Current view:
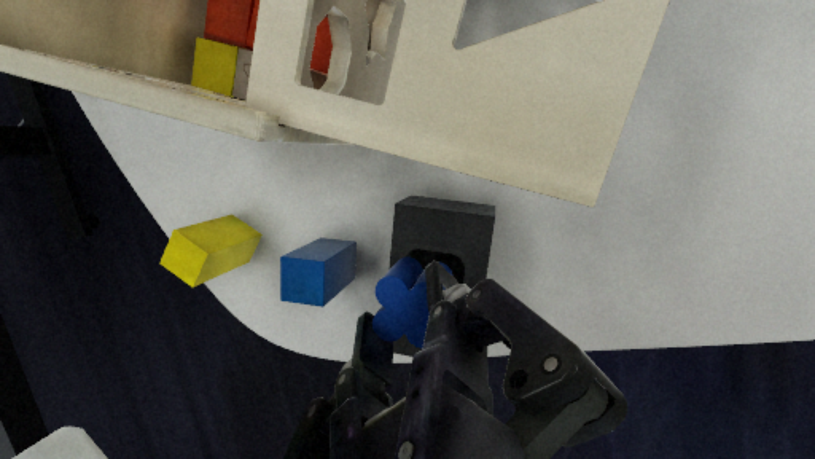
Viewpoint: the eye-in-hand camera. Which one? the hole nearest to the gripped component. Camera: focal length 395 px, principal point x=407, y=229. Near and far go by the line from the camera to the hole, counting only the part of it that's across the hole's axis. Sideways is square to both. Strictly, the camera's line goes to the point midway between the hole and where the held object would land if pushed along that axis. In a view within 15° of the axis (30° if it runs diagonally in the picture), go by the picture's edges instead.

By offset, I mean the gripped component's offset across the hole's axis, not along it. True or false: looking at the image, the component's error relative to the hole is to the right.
False
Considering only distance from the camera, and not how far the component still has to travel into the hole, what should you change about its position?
Move it closer to the camera
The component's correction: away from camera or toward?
Toward the camera.
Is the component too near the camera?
No
